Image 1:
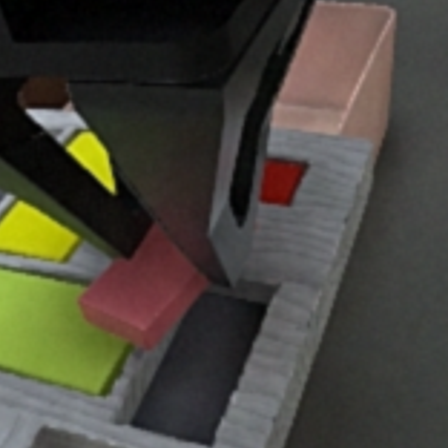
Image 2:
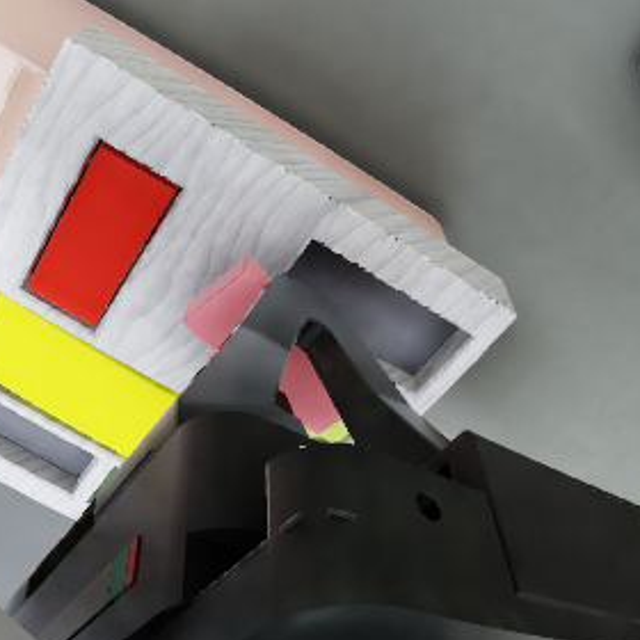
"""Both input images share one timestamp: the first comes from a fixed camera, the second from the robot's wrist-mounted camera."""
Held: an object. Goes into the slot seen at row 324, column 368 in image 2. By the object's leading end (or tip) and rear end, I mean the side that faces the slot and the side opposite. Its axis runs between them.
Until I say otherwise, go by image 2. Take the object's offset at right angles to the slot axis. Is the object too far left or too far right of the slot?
left
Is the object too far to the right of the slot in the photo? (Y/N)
N
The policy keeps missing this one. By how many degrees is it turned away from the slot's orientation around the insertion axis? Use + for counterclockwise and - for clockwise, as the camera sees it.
-13.8°
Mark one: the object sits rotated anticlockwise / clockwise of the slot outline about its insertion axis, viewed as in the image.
clockwise
